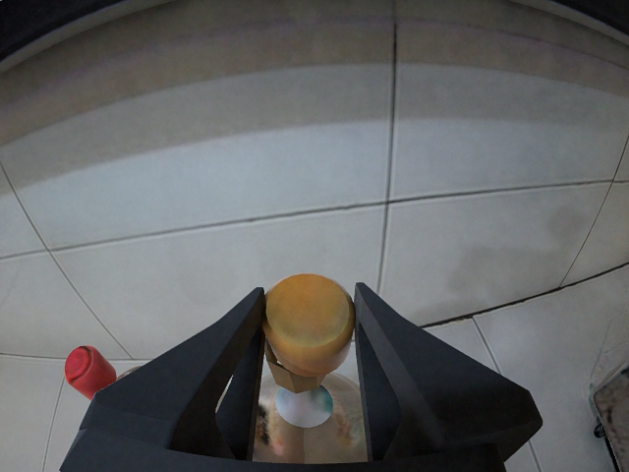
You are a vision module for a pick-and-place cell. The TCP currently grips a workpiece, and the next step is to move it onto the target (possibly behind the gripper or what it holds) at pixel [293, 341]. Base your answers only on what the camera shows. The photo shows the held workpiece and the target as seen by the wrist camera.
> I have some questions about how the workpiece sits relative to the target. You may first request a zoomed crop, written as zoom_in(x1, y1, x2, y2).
zoom_in(230, 210, 420, 400)
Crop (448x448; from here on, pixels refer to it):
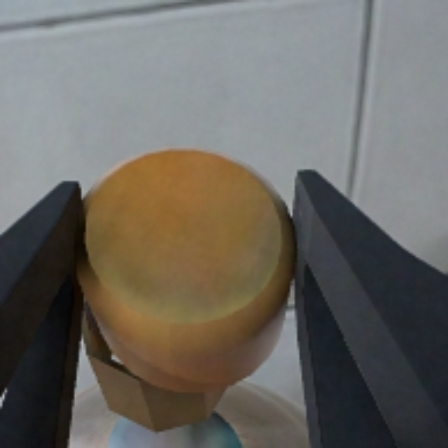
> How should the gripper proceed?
Swing the workpiece's rear end 3.3° to the left and 11.2° away from the viewer, pivoting on its lower end. Shift the workpiece 7 mm to the left and 2 mm away from the viewer. Then push it straight on.
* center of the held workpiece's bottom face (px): (190, 302)
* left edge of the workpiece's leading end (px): (95, 317)
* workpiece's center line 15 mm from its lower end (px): (192, 269)
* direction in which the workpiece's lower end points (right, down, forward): [-0.03, 0.64, 0.77]
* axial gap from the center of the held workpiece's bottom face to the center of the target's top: 3 mm
